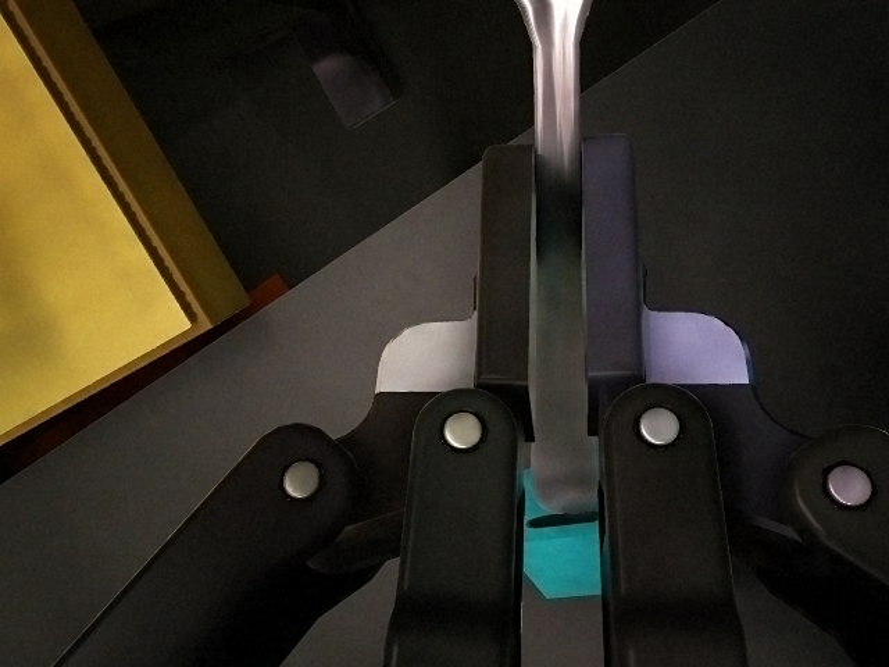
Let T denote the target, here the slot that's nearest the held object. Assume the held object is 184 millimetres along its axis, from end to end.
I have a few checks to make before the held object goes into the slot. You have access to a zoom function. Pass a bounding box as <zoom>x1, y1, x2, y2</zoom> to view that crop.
<zoom>410, 340, 630, 560</zoom>
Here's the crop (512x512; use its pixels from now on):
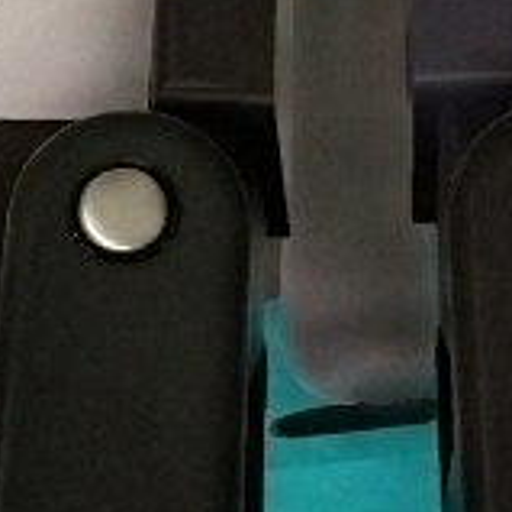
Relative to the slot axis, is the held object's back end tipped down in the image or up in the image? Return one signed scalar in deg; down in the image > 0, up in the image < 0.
-3
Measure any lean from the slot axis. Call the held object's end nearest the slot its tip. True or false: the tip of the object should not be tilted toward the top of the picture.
False
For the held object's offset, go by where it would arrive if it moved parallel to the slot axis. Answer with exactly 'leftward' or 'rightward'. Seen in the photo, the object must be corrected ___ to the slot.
leftward
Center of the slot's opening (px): (356, 416)
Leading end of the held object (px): (364, 398)
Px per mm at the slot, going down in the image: 9.3
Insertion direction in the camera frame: [0.39, 0.58, 0.71]
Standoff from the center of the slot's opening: 3.2 mm
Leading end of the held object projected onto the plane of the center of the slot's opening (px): (374, 413)
